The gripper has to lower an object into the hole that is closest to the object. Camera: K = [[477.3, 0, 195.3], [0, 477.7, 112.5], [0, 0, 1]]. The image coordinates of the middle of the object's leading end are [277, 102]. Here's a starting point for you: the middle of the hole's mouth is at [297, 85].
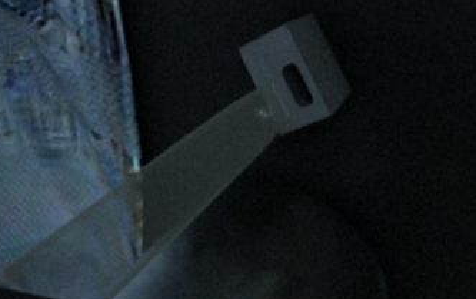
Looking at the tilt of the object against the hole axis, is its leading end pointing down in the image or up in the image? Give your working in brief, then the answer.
Leading end at [277, 102]
50 mm back along its center line: [235, 135]
If it were straight, that would be at [225, 143]
The difference has a component of 9.3 px up in the image
At about 2.97 px/mm, that's 9.3 / 2.97 = 3.1 mm
Its back end leans asin(3.1 / 50) = 4° that way, so its leading end points down in the image
Final answer: down
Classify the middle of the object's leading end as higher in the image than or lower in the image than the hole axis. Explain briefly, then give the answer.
Leading end at [277, 102], hole at [297, 85]
Gap along the axis ≈ 19.2 mm
Pushed straight in, it lands at [291, 90]
Its miss has a component of 5.7 px down in the image
Scale that way ≈ 2.22 px/mm
Offset = 5.7 / 2.22 = 2.6 mm
Final answer: lower
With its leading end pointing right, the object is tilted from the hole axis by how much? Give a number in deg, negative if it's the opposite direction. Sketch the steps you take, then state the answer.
Leading end at [277, 102]
50 mm back along its center line: [235, 135]
If it were straight, that would be at [225, 143]
The difference has a component of 9.7 px right
At about 2.96 px/mm, that's 9.7 / 2.96 = 3.3 mm
Its back end leans asin(3.3 / 50) = 4° that way, so its leading end points left
Final answer: -4
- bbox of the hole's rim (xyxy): [281, 63, 312, 107]
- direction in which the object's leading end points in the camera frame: [0.41, -0.23, 0.88]
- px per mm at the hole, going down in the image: 2.2
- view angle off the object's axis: 19°
